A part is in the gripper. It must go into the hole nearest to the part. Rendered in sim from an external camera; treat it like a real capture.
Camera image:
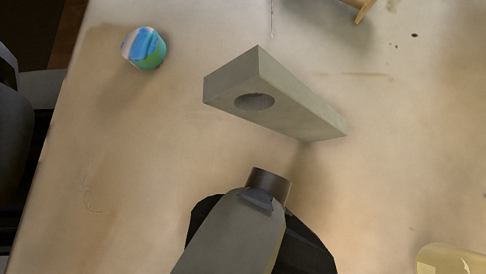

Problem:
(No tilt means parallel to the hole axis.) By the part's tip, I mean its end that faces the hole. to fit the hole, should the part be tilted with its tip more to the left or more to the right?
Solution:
left

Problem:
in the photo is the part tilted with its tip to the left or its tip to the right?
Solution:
right

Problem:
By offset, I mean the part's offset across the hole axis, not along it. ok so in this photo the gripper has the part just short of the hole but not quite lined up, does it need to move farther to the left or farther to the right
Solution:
farther to the left

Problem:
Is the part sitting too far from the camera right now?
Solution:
Yes

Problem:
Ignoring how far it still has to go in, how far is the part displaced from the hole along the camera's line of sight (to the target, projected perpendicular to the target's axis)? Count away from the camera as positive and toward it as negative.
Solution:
+1.9 mm

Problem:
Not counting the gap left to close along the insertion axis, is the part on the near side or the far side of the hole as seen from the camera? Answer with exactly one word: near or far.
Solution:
far
